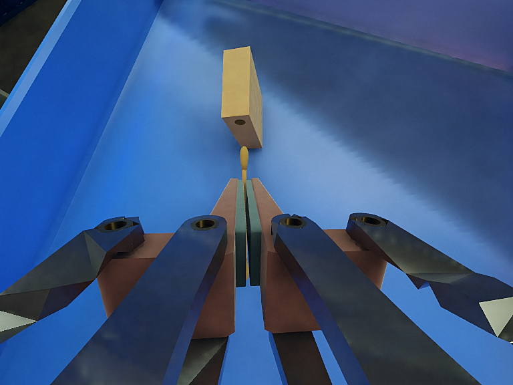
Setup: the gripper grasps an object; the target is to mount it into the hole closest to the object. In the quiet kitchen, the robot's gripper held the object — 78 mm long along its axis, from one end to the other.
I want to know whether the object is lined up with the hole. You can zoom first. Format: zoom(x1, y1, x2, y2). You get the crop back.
zoom(180, 100, 300, 220)
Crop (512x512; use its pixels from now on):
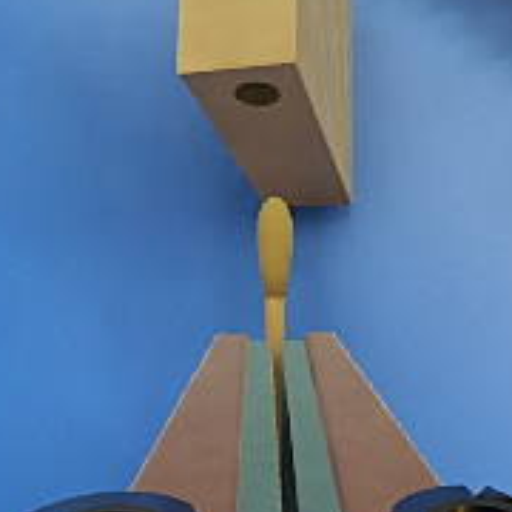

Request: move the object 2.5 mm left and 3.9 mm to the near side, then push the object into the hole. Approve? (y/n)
No. Swing the object's tail end 11° to the near side, pivoting on its leading end. Then make that move, and slide it straight in.
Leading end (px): (274, 198)
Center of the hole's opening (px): (257, 94)
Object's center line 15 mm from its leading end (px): (275, 310)
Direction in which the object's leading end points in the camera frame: [0.00, -1.00, -0.03]
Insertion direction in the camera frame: [0.00, -0.99, 0.16]
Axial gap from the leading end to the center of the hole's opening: 12.7 mm
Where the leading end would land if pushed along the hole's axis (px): (276, 110)
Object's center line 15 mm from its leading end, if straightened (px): (273, 307)
